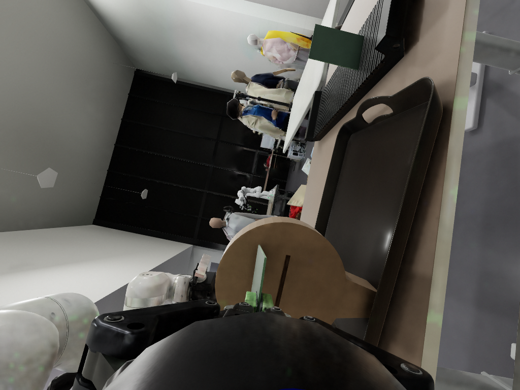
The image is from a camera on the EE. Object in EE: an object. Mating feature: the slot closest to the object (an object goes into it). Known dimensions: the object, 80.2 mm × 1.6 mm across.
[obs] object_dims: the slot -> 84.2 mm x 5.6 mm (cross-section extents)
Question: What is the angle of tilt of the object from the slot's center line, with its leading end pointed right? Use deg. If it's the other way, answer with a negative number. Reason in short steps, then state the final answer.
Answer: Leading end at [253, 278]
50 mm back along its center line: [254, 290]
If it were straight, that would be at [253, 303]
The difference has a component of 2.6 px right
At about 1.04 px/mm, that's 2.6 / 1.04 = 2.5 mm
Its tail end leans asin(2.5 / 50) = 3° that way, so its leading end points left
Final answer: -3

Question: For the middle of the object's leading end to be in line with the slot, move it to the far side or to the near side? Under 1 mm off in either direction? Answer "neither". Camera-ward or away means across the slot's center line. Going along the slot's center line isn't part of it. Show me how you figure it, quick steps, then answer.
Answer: Leading end at [253, 278], slot at [281, 287]
Gap along the axis ≈ 12.2 mm
Pushed straight in, it lands at [253, 273]
Its miss has a component of 16.0 px to the near side
Scale that way ≈ 0.77 px/mm
Offset = 16.0 / 0.77 = 20.8 mm
Final answer: far side

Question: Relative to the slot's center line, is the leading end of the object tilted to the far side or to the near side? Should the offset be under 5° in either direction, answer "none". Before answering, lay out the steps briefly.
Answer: If it were straight, the object would be seen about 26° from end-on
It's seen about 12° from end-on
Its tail end leans 26 - 12 = 14° to the near side, so its leading end points to the far side
Final answer: far side
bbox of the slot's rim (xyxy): [271, 254, 290, 318]
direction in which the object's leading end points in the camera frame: [-0.04, 0.15, 0.99]
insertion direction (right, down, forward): [-0.01, -0.09, 1.00]
